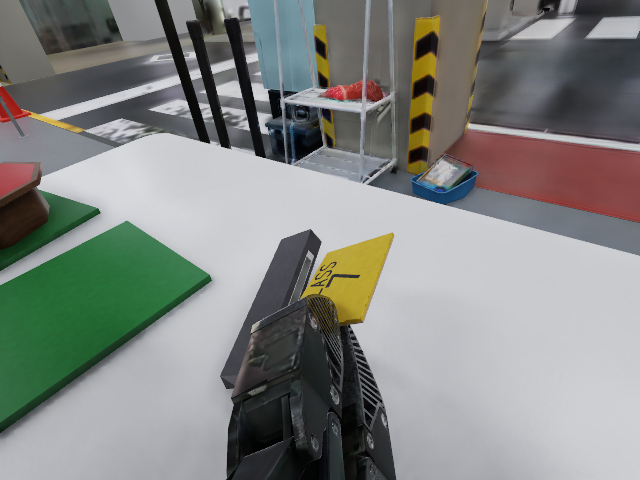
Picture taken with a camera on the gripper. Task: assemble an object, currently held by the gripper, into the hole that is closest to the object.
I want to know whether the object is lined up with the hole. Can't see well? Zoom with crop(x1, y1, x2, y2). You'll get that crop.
crop(190, 230, 430, 470)
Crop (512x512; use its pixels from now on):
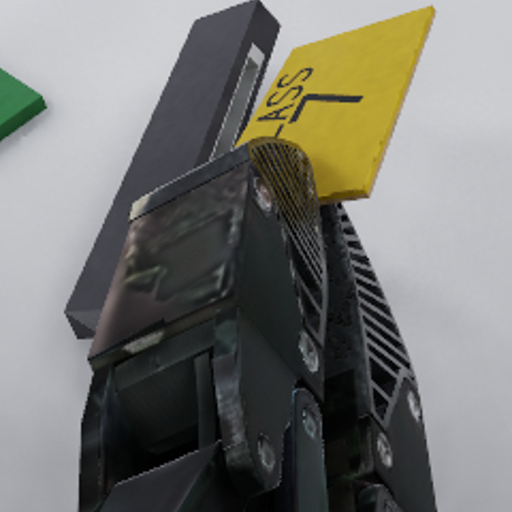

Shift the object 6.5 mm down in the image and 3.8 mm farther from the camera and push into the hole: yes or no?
No. Twist the object 13° counterclockwise, as seen from its rear end. Then make that move, and push it straight in.

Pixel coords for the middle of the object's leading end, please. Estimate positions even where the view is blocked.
(251, 125)

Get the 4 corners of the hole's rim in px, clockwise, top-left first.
(249, 55), (259, 66), (186, 277), (172, 266)

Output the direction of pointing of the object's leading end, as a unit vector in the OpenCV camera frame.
[-0.78, 0.27, 0.57]

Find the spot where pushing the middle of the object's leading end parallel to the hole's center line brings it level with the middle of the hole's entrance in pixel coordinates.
(208, 135)

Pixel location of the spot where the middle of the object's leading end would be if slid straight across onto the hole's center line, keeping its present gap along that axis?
(264, 146)

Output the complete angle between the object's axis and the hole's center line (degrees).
1°
